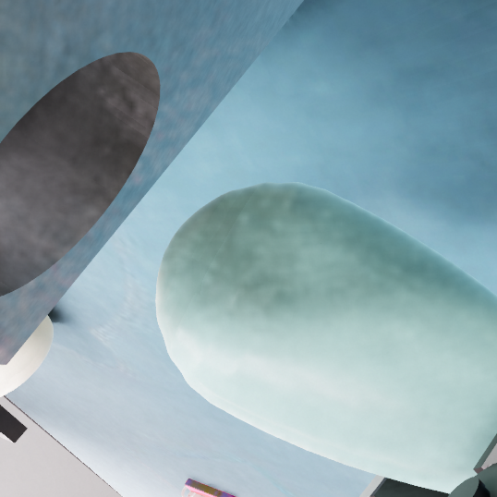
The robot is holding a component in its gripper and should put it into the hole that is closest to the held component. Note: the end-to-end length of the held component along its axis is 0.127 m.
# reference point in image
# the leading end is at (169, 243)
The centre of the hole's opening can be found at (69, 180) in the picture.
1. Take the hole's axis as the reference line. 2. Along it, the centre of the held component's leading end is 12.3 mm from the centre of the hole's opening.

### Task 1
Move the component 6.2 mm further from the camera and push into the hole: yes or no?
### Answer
No. That move goes the wrong way. Tilt the component's back end 6° toward the bottom of the picture and 4° nearer to the camera, pivoting on its leading end. Shift the component 6.2 mm nearer to the camera. Then push it straight in.

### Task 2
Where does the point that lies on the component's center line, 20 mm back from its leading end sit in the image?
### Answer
(308, 314)

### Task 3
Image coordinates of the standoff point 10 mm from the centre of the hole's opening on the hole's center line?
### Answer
(142, 228)

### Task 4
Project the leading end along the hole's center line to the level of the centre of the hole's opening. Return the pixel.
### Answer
(87, 188)

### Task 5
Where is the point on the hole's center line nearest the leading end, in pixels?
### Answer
(159, 239)
